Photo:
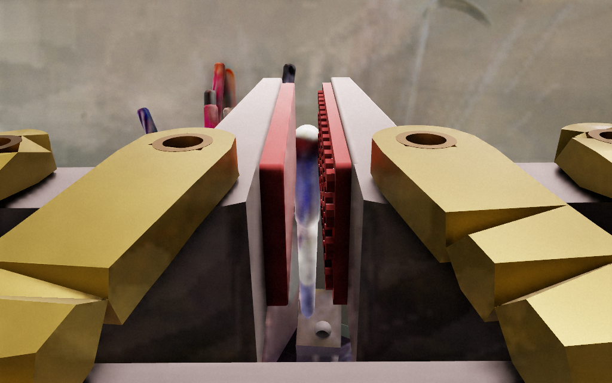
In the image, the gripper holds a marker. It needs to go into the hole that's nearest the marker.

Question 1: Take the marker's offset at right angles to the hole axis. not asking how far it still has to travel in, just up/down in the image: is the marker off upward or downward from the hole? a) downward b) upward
a
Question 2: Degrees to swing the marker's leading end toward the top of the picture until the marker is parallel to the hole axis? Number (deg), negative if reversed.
+1
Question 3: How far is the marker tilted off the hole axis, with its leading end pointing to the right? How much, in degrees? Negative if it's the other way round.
0
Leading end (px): [307, 318]
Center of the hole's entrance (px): [322, 329]
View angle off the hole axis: 14 degrees
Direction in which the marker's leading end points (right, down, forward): [0.00, 0.54, 0.84]
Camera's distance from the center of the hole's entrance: 27.7 cm
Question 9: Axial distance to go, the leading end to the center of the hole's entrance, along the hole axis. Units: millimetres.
Unclear from nearly end-on: roughly 14 to 42 mm. A look from the side would settle it.
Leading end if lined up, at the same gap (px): [324, 314]
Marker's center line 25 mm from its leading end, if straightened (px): [307, 303]
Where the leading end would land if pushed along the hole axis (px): [308, 332]
